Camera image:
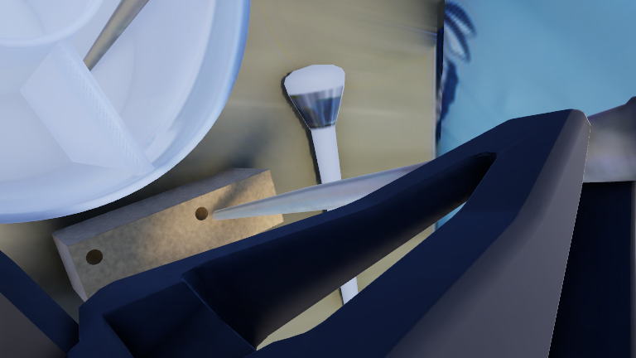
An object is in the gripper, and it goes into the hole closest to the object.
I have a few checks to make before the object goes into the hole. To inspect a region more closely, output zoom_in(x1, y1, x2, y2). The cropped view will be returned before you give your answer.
zoom_in(160, 170, 260, 270)
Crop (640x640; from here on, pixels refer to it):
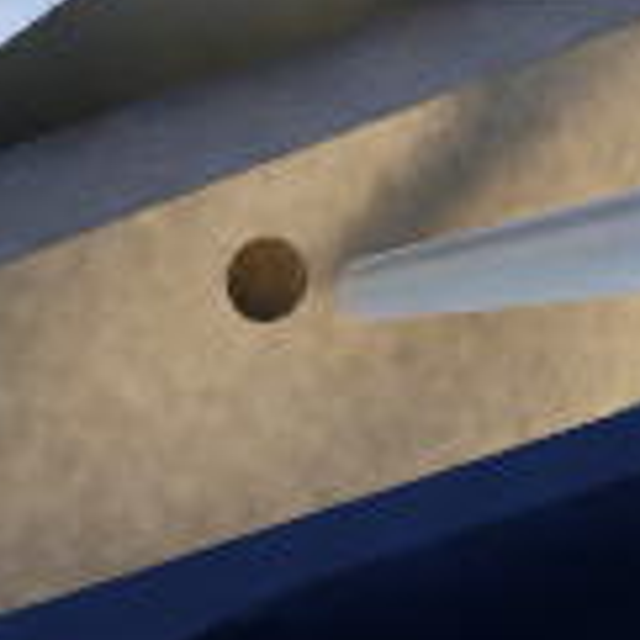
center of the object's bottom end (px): [356, 291]
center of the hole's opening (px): [267, 279]
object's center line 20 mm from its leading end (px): [492, 268]
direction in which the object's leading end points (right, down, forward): [-0.58, 0.13, 0.80]
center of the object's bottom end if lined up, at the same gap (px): [325, 292]

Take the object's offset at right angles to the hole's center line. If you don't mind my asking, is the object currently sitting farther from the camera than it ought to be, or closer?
farther

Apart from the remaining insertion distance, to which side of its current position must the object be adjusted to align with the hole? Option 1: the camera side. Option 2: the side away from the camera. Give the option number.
1

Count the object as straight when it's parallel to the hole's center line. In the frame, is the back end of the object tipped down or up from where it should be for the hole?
up

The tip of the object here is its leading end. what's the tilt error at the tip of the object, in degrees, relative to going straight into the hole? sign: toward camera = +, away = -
-3.7°

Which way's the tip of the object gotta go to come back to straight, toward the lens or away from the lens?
Toward
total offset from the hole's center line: 2 mm
